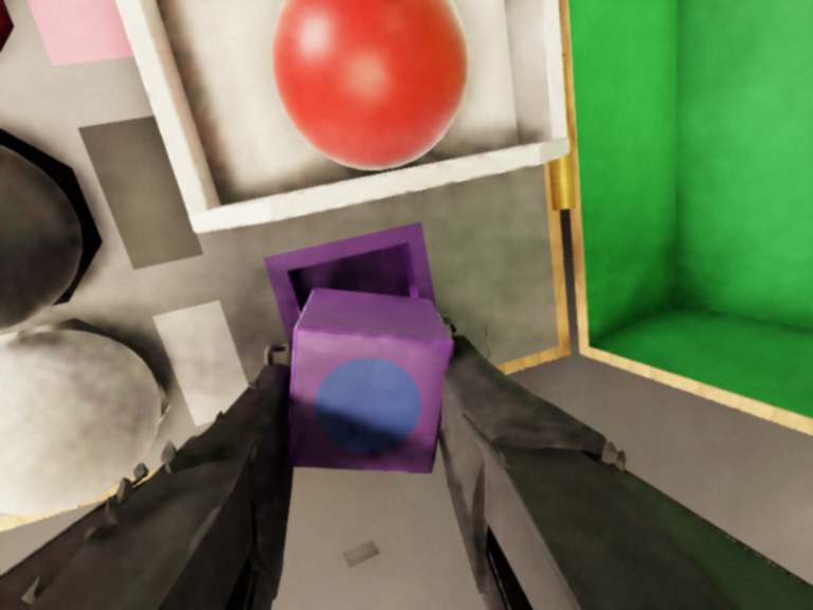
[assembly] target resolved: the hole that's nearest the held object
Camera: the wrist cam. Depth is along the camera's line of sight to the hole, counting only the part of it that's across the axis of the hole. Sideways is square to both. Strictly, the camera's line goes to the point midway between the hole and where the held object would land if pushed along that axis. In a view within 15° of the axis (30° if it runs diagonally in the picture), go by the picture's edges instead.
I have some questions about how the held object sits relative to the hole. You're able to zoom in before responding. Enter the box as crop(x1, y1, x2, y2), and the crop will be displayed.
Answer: crop(240, 200, 550, 510)
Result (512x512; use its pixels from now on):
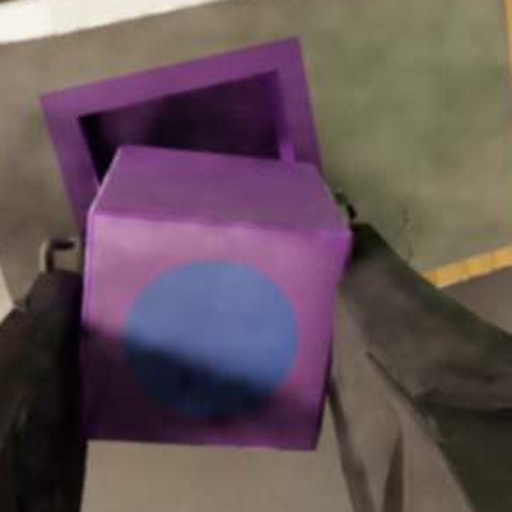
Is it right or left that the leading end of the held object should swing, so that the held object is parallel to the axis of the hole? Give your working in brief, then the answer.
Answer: Leading end at [209, 244]
20 mm back along its center line: [211, 329]
If it were straight, that would be at [248, 323]
The difference has a component of 35.6 px left
At about 11.39 px/mm, that's 35.6 / 11.39 = 3.1 mm
Its tail end leans asin(3.1 / 20) = 9° that way, so its leading end points right
Answer: Left
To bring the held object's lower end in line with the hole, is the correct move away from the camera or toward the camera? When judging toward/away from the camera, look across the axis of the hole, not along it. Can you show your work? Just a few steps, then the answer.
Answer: Leading end at [209, 244], hole at [201, 188]
Gap along the axis ≈ 9.6 mm
Pushed straight in, it lands at [196, 218]
Its miss has a component of 24.1 px away from the camera
Scale that way ≈ 7.4 px/mm
Offset = 24.1 / 7.4 = 3.3 mm
Answer: Toward
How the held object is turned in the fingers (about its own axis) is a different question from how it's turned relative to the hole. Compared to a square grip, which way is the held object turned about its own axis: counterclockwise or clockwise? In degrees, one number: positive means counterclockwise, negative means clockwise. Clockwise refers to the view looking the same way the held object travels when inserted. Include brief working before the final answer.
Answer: Across its leading end, its midline runs from [112, 236] to [303, 252]
Square in the fingers, that would run from [113, 250] to [304, 238]
So it's rolled about 9° clockwise
Answer: -9
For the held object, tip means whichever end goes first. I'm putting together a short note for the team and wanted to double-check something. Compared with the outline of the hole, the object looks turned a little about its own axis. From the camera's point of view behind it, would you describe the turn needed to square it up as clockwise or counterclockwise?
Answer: Counterclockwise
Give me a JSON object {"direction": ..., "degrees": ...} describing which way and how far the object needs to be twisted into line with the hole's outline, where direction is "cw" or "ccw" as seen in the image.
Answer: {"direction": "ccw", "degrees": 17}
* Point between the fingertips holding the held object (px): [211, 255]
